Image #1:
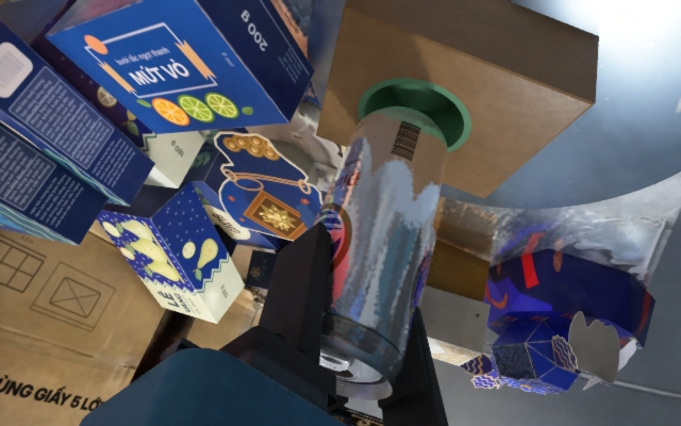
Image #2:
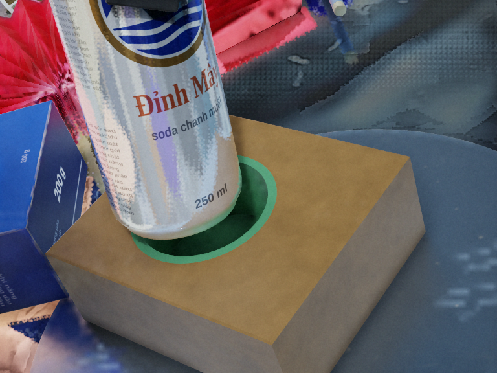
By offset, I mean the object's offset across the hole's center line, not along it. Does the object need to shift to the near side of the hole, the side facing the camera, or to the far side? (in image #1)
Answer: near
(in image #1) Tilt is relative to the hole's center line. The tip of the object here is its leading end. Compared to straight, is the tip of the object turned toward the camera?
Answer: No
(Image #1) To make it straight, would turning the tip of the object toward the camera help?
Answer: Yes
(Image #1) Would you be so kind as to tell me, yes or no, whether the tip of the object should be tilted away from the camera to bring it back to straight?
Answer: No
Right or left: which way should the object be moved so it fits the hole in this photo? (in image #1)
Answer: right
